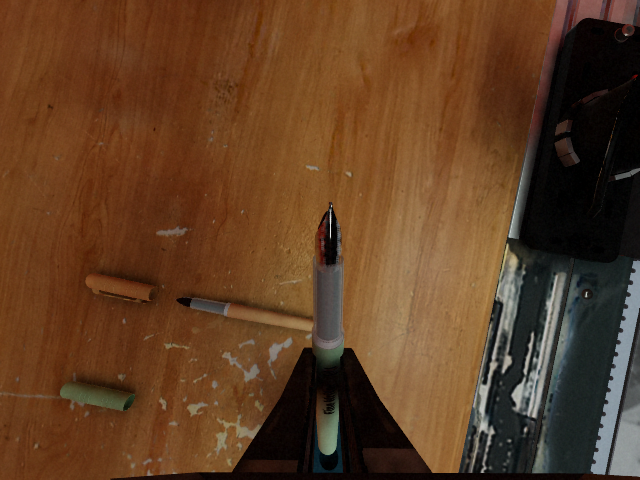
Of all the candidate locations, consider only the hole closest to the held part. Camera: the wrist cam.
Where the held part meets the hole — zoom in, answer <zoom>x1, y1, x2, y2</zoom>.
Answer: <zoom>270, 360, 390, 480</zoom>
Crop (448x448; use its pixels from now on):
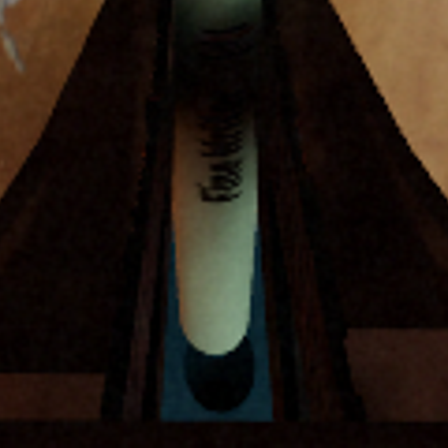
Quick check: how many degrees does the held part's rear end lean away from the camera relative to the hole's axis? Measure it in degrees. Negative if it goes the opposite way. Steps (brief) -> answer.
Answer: Leading end at (214, 315)
50 mm back along its center line: (215, 92)
If it were straight, that would be at (214, 128)
The difference has a component of 36.8 px farther from the camera
At about 9.7 px/mm, that's 36.8 / 9.7 = 3.8 mm
Its rear end leans asin(3.8 / 50) = 4° that way, so its leading end points closer to the camera
Answer: 4
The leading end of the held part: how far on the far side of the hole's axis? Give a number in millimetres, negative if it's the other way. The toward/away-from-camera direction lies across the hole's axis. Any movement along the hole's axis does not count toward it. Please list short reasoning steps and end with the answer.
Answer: Leading end at (214, 315), hole at (219, 364)
Gap along the axis ≈ 24.9 mm
Pushed straight in, it lands at (214, 381)
Its miss has a component of 16.9 px closer to the camera
Scale that way ≈ 8.57 px/mm
Offset = 16.9 / 8.57 = 2.0 mm
Answer: -2.0
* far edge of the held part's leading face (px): (214, 275)
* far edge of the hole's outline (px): (219, 320)
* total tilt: 4 degrees
